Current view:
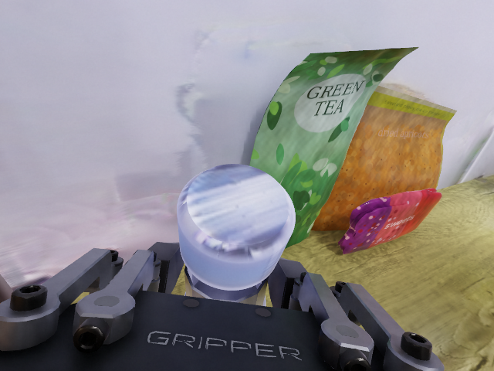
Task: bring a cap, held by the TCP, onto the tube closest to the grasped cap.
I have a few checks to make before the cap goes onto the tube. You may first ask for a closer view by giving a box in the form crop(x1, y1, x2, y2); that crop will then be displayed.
crop(150, 120, 380, 350)
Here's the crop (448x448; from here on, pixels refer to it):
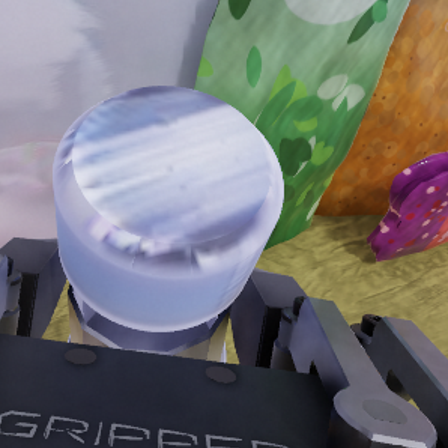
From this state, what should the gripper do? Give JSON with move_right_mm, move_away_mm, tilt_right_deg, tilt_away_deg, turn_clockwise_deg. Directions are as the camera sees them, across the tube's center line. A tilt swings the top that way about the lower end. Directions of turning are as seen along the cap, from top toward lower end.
{"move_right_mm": -0.7, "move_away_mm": -2.1, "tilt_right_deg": -4, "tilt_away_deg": 13, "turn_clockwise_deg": 0}
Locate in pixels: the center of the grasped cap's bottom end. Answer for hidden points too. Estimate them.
[157, 237]
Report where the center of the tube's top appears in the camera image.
[151, 281]
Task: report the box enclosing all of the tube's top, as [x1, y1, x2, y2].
[69, 223, 232, 356]
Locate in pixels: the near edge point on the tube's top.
[146, 357]
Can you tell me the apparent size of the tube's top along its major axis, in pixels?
163 px
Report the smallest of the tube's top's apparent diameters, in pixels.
133 px
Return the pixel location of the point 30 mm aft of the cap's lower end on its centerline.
[171, 169]
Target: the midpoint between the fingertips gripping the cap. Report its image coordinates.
[152, 253]
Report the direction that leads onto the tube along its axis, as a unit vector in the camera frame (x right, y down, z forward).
[-0.09, 0.82, 0.57]
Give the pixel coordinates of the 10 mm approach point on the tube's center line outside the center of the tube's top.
[153, 256]
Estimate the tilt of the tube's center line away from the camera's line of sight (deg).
39°
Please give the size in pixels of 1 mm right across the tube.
3.6
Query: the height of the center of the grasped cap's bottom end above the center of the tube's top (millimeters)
15 mm
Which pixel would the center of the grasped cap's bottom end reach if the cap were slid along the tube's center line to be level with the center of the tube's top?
[154, 275]
